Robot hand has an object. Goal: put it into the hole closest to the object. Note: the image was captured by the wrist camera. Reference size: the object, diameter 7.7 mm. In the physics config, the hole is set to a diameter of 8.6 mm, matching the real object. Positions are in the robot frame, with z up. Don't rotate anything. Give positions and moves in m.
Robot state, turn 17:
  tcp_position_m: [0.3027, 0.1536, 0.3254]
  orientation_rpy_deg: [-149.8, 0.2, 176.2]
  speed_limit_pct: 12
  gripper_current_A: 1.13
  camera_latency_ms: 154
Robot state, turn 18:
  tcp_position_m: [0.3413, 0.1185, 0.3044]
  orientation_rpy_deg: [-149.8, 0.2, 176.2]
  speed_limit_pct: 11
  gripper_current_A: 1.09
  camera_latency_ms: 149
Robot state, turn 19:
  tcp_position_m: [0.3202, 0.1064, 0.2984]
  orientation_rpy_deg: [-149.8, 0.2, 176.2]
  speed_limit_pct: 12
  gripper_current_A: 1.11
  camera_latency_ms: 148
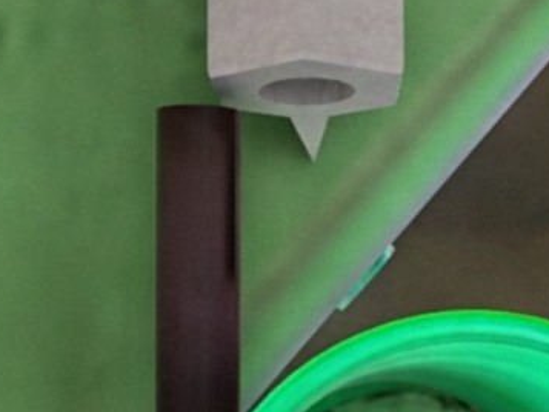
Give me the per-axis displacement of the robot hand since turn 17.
[0.0175, -0.0472, -0.0270]
